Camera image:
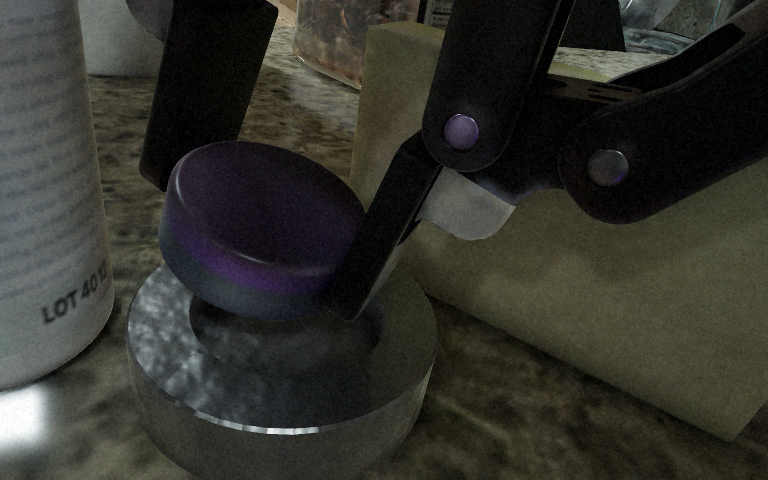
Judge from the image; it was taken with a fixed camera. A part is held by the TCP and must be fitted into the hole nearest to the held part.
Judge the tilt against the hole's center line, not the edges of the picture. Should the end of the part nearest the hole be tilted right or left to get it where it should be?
right
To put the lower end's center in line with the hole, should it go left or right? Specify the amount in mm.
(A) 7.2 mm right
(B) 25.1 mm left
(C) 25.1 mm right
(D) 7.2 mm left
A
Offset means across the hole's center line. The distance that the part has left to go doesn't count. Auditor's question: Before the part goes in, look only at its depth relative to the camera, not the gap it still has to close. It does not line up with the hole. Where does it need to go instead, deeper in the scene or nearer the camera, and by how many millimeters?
Nearer the camera, 4.1 mm
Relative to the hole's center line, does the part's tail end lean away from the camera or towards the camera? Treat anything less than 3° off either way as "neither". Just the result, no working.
Towards
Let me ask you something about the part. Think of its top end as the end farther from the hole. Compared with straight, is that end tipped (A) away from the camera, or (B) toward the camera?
B
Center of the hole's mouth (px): [291, 306]
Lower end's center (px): [259, 247]
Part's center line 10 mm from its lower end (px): [273, 211]
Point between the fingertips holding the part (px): [268, 233]
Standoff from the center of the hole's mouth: 12.0 mm
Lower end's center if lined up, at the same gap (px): [295, 260]
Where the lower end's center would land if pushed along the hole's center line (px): [257, 293]
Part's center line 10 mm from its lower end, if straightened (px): [261, 205]
